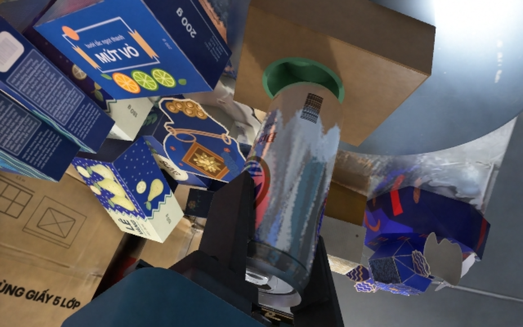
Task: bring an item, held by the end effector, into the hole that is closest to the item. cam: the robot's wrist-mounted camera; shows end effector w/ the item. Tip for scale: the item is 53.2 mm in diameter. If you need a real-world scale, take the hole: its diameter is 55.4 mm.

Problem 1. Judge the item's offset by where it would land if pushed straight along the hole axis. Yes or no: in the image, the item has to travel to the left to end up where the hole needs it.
Yes
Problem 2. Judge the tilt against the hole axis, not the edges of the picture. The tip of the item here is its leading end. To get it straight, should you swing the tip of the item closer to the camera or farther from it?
closer
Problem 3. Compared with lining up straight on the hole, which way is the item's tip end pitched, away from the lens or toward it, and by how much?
Away from the lens, 12°
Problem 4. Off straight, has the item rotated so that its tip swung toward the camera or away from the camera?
Away from the camera
